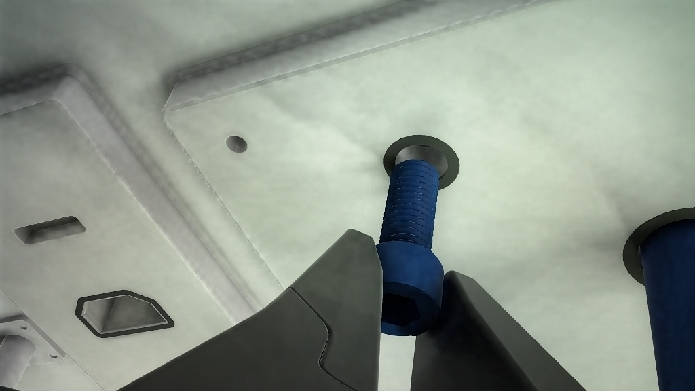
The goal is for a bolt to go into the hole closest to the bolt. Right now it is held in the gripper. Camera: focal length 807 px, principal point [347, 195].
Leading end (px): [415, 176]
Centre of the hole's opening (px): [421, 164]
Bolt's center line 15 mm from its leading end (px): [405, 242]
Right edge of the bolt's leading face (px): [439, 180]
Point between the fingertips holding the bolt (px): [400, 270]
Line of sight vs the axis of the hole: 41°
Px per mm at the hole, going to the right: 6.0
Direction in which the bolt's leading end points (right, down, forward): [0.16, -0.69, 0.70]
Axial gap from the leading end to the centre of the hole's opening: 1.5 mm
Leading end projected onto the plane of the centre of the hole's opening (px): [416, 171]
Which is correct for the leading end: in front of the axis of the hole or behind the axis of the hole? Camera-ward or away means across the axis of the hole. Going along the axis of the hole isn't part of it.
Behind
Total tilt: 1°
